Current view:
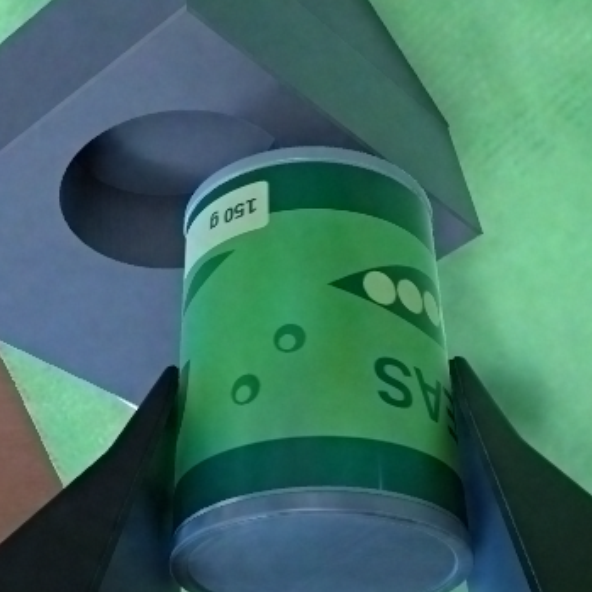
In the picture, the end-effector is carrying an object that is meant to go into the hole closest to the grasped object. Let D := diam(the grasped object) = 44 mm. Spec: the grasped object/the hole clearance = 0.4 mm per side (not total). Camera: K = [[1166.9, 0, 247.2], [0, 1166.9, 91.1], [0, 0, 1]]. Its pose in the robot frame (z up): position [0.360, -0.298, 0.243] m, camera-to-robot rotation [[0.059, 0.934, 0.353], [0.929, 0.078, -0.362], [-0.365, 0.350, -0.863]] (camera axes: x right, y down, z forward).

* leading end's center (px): (307, 221)
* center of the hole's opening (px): (178, 194)
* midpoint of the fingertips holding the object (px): (320, 395)
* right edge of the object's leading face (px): (431, 216)
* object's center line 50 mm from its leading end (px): (318, 496)
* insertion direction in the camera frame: [-0.11, -0.68, 0.72]
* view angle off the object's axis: 55.1°
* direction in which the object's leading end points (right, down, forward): [0.00, -0.75, 0.66]
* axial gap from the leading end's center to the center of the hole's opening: 0.014 m
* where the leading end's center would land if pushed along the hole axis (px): (296, 164)
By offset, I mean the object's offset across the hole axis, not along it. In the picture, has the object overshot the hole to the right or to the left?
It has overshot to the right.
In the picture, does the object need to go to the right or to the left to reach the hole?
It needs to go to the left.
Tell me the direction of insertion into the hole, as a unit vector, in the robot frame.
[-0.39, -0.42, -0.82]
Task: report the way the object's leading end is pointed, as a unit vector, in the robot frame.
[-0.47, -0.29, -0.83]
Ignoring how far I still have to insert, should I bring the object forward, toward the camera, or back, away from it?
I should bring it back.
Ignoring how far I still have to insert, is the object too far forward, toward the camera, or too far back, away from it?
It's too far forward.
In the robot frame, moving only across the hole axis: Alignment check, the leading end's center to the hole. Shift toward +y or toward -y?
-y
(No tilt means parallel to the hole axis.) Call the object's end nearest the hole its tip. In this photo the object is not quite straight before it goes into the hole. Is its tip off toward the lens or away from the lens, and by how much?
Toward the lens, 4.5°
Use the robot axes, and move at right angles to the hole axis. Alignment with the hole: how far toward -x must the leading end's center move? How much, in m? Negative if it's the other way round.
-0.005
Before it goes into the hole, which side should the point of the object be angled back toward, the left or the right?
It should be angled back toward the left.
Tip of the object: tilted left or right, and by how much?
Right by 7.1°
